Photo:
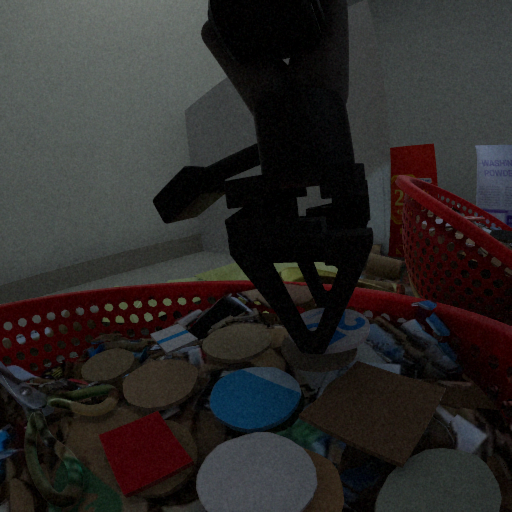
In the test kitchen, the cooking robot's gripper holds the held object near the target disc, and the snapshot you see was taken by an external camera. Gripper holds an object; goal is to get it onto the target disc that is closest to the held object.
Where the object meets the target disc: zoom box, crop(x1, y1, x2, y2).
crop(250, 270, 420, 440)
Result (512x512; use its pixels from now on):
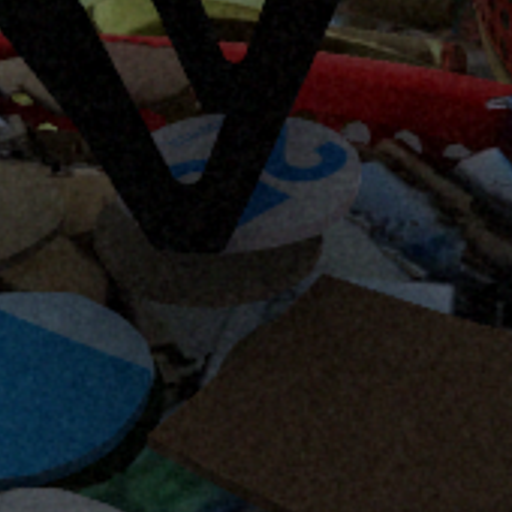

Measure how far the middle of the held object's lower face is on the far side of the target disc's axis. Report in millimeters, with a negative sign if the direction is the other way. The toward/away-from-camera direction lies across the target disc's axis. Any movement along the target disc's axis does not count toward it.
-1.5

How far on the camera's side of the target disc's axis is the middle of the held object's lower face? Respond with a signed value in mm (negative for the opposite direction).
1.5

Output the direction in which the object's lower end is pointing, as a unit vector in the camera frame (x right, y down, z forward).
[0.11, 0.97, 0.22]

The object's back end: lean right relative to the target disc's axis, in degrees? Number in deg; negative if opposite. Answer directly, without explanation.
1.0

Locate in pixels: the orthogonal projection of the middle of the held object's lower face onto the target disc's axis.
(208, 178)

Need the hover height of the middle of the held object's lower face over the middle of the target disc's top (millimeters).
12.6 mm

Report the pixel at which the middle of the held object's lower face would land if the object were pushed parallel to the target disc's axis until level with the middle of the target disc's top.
(237, 226)

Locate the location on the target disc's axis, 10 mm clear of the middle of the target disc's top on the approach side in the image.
(208, 188)

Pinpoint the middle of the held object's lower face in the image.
(236, 180)

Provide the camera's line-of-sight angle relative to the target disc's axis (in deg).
57.1 deg

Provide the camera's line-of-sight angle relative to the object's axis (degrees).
60.1 deg

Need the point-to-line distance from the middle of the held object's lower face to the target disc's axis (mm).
6.8 mm
